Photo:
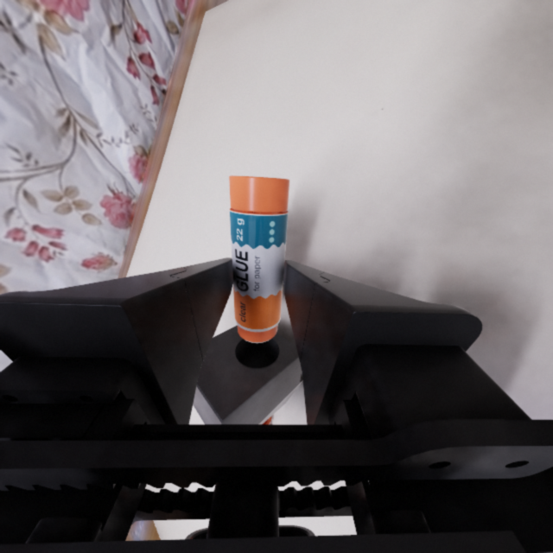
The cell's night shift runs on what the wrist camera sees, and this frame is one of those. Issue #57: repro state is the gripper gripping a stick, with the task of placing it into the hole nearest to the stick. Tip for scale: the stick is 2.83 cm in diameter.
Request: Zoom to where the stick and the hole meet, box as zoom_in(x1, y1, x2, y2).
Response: zoom_in(120, 140, 430, 450)
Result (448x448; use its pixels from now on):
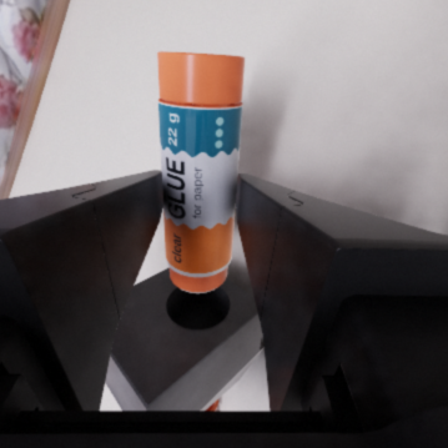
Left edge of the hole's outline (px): (166, 303)
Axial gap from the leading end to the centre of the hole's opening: 14.4 mm
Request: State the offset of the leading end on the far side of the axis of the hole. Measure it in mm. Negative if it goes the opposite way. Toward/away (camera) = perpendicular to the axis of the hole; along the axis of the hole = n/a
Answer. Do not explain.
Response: 2.0
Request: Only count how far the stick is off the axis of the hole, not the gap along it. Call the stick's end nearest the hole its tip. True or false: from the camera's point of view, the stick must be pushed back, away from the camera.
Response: False
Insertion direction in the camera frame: [-0.06, 0.91, 0.42]
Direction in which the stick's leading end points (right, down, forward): [-0.05, 0.90, 0.43]
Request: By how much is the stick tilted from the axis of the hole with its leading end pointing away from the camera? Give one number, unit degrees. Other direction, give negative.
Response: 0
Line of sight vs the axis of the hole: 45°
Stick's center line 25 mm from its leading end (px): (199, 228)
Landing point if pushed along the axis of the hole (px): (198, 299)
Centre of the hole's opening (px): (198, 303)
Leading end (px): (198, 275)
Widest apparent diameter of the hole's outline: 64 px
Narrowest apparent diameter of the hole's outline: 48 px
